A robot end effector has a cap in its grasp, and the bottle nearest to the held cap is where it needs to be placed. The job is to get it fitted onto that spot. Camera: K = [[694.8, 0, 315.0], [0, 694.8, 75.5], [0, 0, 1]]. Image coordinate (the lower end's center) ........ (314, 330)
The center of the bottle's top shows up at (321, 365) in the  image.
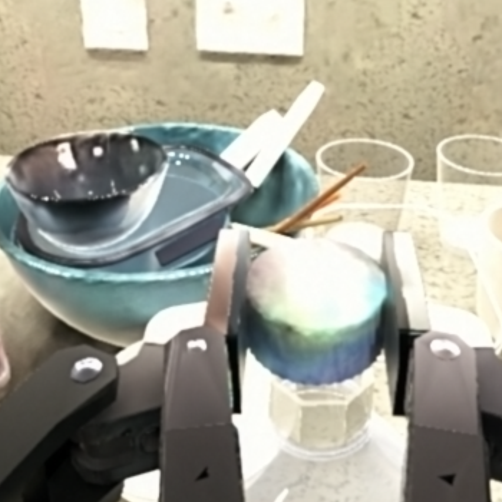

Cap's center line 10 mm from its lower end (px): (316, 297)
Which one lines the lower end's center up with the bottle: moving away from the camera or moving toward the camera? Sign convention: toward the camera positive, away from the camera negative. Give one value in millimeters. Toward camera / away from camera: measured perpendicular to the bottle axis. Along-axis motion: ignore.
-9.2
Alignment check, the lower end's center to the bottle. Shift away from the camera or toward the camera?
Away
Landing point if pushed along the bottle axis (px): (312, 391)
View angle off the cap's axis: 47 deg
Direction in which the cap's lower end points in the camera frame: [-0.04, 0.92, 0.39]
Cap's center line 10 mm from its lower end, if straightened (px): (316, 295)
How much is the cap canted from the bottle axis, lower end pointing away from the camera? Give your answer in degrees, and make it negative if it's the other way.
4
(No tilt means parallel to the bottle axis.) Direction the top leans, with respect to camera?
Toward the camera.
